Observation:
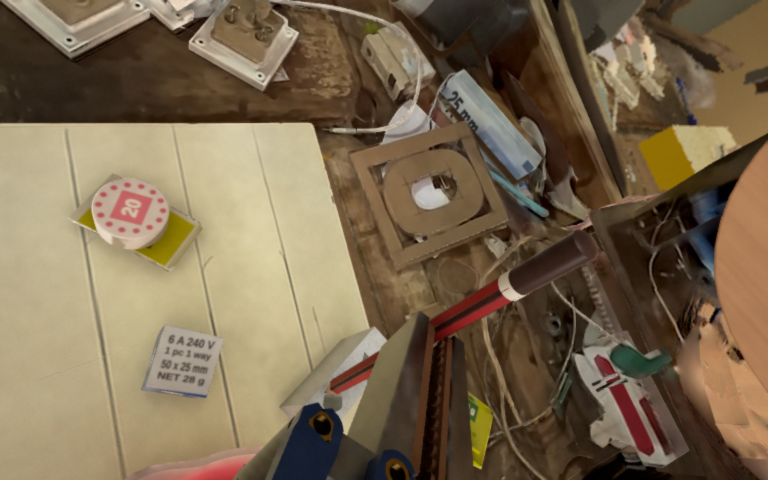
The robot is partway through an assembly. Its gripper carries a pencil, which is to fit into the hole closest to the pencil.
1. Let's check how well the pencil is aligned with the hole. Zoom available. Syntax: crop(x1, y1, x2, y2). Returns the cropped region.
crop(270, 350, 370, 450)
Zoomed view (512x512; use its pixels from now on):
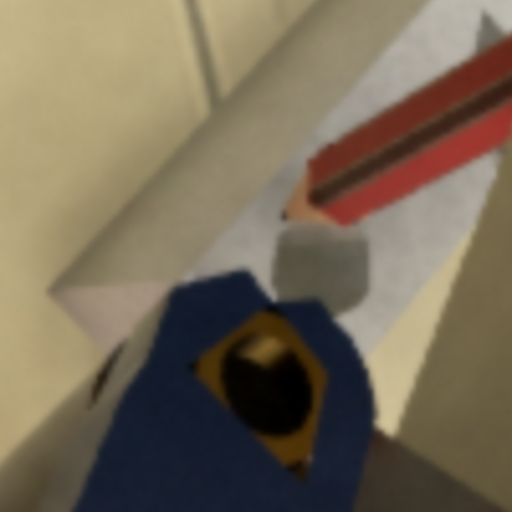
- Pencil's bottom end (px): (282, 217)
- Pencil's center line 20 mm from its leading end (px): (363, 171)
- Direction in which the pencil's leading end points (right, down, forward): [-0.47, 0.47, 0.75]
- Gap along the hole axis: 0.9 mm
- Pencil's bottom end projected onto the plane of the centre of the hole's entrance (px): (279, 218)

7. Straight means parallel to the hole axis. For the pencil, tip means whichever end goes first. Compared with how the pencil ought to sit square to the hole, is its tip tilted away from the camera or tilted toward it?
Toward it

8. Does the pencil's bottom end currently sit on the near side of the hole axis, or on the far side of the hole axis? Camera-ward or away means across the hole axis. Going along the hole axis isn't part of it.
Near side

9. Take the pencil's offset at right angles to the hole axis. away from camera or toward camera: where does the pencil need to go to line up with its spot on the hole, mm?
away from camera, 4.2 mm
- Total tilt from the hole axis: 9°
